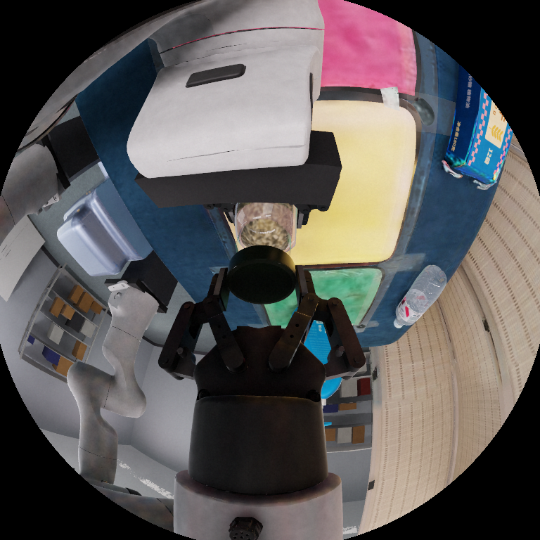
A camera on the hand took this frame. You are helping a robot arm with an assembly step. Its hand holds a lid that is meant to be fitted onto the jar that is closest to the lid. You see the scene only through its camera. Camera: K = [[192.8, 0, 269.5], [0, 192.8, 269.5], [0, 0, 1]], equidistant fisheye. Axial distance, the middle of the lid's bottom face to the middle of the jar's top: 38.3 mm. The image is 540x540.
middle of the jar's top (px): (263, 244)
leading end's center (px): (261, 270)
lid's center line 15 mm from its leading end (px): (261, 282)
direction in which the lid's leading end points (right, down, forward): [-0.01, -0.72, 0.69]
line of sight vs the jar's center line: 43°
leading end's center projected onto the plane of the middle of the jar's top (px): (266, 244)
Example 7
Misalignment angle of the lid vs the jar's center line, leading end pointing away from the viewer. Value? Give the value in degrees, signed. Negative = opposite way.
4
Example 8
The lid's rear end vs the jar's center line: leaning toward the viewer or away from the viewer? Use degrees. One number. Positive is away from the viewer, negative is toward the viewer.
-4
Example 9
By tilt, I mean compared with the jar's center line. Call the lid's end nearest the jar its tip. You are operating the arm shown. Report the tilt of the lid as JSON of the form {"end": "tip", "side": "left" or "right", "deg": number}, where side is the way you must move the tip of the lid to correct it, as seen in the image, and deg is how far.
{"end": "tip", "side": "right", "deg": 5}
